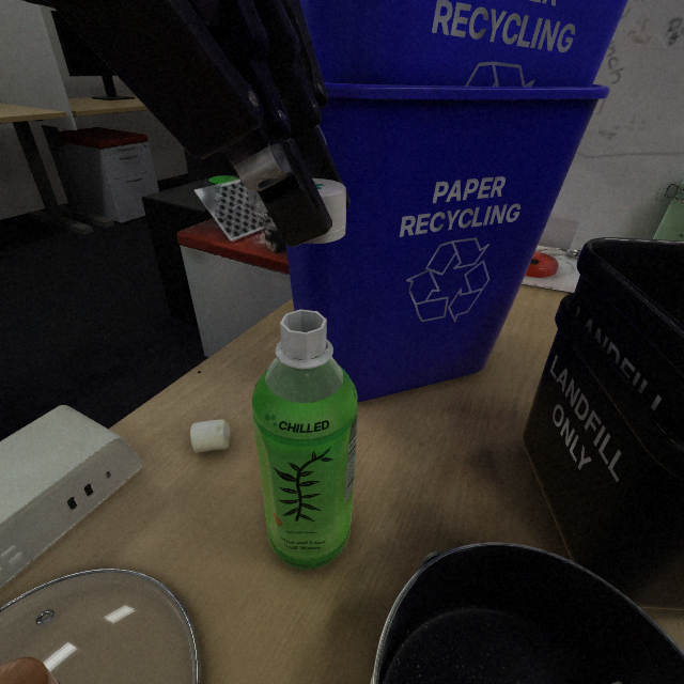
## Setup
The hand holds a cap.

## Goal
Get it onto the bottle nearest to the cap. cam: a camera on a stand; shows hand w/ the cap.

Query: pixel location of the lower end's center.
(313, 232)
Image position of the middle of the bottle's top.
(303, 321)
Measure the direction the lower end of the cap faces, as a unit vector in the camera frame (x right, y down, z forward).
[-0.02, 0.82, 0.57]
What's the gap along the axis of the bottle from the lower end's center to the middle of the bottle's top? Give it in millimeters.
49.2 mm
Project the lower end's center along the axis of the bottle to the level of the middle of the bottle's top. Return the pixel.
(314, 321)
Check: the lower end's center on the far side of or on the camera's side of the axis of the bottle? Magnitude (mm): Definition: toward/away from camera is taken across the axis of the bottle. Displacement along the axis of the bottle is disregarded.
0.8 mm to the camera's side
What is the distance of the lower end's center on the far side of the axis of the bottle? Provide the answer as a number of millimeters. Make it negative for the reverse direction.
-0.8
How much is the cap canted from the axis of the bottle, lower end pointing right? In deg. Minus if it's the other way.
0
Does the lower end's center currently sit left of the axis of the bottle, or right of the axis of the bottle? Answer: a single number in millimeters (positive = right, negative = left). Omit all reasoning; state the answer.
+5.6
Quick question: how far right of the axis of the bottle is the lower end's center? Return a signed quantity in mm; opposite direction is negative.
+5.6
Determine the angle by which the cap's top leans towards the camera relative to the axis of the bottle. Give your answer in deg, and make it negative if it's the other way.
0
